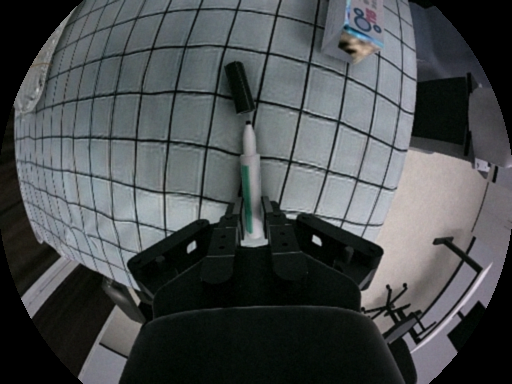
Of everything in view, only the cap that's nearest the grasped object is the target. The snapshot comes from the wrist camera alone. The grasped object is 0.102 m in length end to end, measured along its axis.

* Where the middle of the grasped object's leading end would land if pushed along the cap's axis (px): (245, 112)
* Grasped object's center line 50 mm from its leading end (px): (251, 182)
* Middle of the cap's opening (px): (246, 112)
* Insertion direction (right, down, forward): [-0.25, -0.91, -0.32]
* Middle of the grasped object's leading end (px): (248, 120)
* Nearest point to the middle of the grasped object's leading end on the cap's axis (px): (248, 120)
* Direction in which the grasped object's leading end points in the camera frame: [-0.05, -0.94, -0.34]

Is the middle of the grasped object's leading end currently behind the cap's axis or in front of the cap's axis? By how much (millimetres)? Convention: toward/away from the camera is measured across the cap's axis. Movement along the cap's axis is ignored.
Can't tell exactly from this view: probably between 18.0 mm in front and 10.0 mm behind. A closer look or another angle would help.
